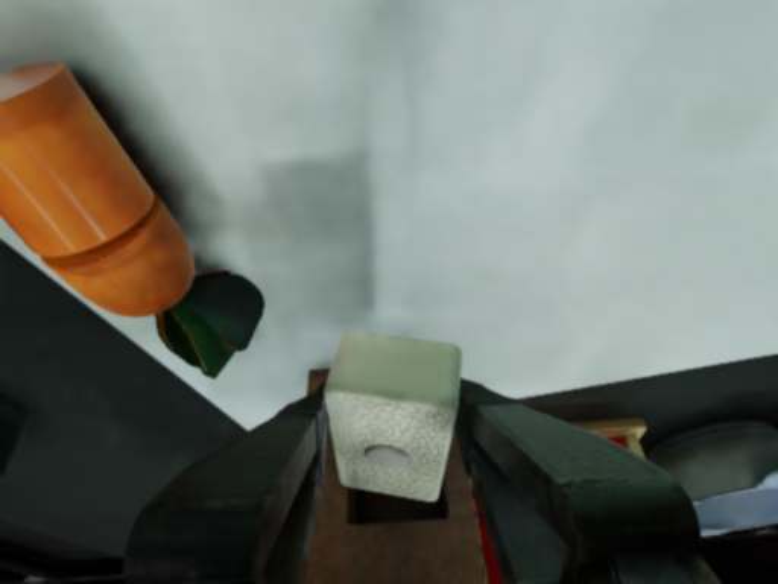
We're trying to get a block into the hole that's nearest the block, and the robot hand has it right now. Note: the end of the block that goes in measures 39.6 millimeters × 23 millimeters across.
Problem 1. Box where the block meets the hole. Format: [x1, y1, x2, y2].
[230, 294, 520, 584]
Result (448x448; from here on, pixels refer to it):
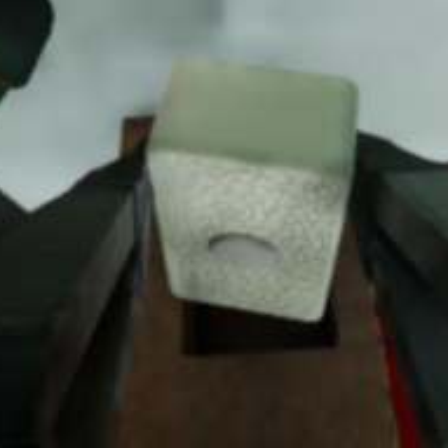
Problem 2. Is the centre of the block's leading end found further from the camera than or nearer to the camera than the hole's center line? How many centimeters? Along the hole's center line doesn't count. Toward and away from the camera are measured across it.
0.0 cm
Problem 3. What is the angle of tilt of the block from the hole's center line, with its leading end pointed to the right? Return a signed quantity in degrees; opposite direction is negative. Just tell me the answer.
-4
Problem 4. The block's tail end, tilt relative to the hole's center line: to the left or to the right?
Right
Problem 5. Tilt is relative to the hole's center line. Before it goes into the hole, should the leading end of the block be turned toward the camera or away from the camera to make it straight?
away
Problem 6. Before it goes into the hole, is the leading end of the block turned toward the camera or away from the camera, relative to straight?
toward
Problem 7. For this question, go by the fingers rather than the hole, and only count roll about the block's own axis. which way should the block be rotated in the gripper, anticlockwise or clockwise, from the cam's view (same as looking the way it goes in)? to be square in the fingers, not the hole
anticlockwise
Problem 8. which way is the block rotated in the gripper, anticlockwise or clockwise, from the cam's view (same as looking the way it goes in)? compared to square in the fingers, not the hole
clockwise
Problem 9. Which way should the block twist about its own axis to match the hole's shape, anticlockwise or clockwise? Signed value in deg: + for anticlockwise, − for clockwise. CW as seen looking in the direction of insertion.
13
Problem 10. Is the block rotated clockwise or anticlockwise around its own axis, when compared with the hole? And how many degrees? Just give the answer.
Clockwise, 13 degrees
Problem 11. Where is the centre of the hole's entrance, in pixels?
(257, 299)
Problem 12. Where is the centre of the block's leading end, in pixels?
(252, 267)
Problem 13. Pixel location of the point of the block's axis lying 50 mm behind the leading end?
(249, 169)
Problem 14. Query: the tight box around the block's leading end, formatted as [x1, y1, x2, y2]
[174, 216, 326, 324]
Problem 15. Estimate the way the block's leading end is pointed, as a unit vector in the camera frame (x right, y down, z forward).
[0.02, 0.70, 0.72]
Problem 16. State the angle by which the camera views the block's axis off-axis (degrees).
23 degrees
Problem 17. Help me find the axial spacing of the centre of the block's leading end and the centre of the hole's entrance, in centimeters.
2.5 cm
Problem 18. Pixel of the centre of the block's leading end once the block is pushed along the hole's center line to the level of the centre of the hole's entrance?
(258, 298)
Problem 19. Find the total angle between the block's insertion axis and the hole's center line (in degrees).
4 degrees
